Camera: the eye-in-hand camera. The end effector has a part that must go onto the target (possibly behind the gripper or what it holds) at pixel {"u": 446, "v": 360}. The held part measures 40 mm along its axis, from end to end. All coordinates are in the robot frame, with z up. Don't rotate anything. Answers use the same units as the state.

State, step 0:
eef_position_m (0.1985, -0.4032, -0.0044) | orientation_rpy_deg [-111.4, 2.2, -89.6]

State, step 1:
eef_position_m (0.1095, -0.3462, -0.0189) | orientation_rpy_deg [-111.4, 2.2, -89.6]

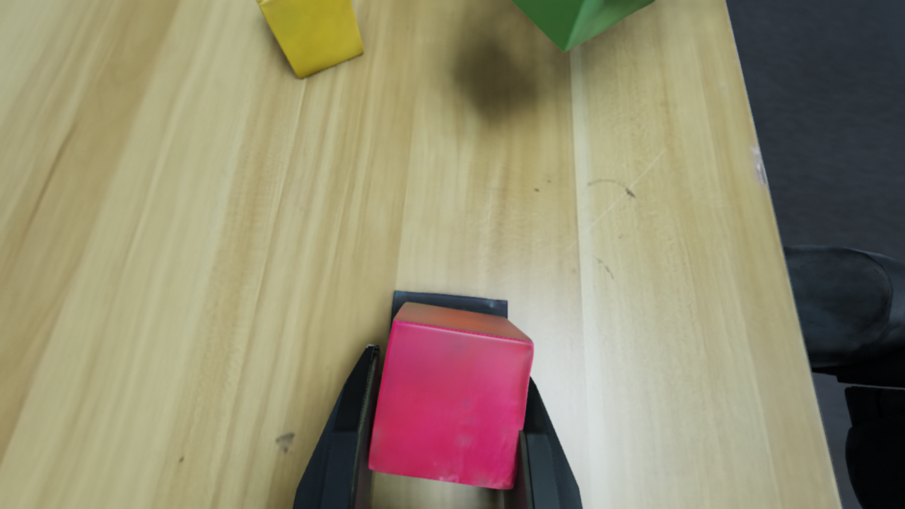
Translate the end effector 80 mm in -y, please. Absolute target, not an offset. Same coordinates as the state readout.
(0.1095, -0.4262, -0.0189)
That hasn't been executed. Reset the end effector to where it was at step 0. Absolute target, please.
(0.1985, -0.4032, -0.0044)
